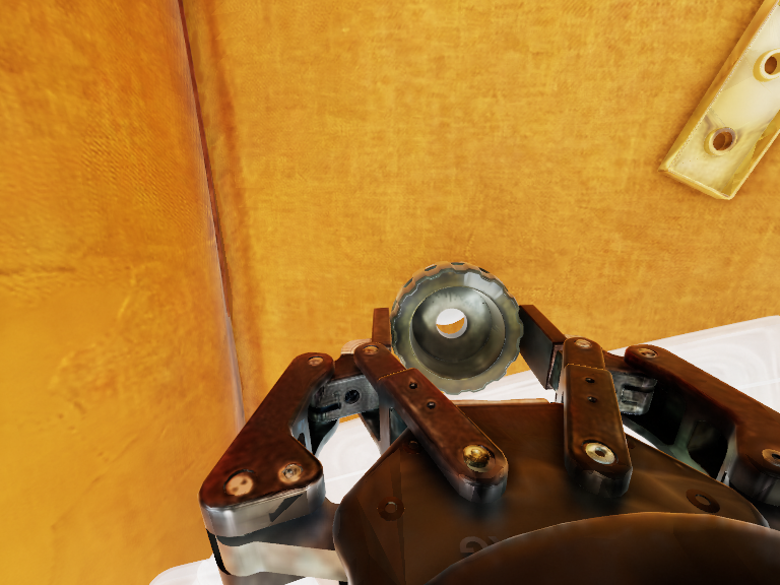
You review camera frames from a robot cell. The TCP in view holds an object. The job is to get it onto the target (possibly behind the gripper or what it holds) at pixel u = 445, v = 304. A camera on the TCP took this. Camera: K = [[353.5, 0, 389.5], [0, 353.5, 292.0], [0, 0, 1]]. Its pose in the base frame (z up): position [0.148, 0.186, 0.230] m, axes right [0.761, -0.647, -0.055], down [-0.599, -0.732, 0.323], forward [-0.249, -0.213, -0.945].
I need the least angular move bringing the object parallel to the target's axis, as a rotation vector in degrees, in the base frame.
[8, -7, 0]
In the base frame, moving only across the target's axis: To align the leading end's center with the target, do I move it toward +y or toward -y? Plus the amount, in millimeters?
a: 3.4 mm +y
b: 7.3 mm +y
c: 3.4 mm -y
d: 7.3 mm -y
a
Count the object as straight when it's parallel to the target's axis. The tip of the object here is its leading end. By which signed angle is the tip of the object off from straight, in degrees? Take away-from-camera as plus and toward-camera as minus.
+10°
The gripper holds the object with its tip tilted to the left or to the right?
The tip is tilted to the left.
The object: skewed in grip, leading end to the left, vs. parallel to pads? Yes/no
No
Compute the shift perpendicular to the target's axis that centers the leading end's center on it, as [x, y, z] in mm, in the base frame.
[1.4, 3.4, 0.0]
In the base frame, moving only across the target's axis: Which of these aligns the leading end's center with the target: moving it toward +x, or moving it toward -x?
+x
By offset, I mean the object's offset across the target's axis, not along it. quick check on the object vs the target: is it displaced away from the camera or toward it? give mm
away from the camera, 3.7 mm
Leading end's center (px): (449, 319)
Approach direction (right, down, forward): [0.05, -0.32, 0.94]
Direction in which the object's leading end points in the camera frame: [0.06, -0.14, 0.99]
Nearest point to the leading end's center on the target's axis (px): (447, 312)
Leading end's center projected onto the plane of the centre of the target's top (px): (447, 310)
